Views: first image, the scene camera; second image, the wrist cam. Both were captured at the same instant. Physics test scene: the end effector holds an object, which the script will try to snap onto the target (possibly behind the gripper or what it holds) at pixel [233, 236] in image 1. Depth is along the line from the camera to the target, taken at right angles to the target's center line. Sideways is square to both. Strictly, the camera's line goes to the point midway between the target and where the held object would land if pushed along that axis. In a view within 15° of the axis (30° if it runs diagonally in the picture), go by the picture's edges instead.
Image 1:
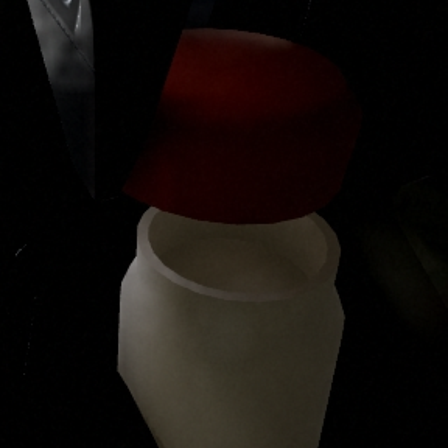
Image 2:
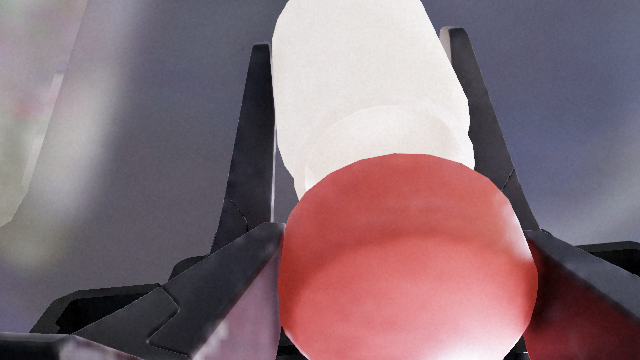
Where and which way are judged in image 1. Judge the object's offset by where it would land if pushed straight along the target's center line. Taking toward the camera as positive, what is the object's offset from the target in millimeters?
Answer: -5.1 mm
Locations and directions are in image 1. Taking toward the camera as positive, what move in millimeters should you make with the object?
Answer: 5.1 mm
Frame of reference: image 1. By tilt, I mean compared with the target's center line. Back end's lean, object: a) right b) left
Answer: a
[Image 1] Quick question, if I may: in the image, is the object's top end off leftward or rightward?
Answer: It is off 5.7° rightward.
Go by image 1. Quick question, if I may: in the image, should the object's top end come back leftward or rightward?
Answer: It should come back 5.7° leftward.
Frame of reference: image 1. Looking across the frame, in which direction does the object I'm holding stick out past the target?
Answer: To the left.
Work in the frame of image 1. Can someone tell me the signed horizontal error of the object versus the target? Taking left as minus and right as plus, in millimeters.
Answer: -5.4 mm
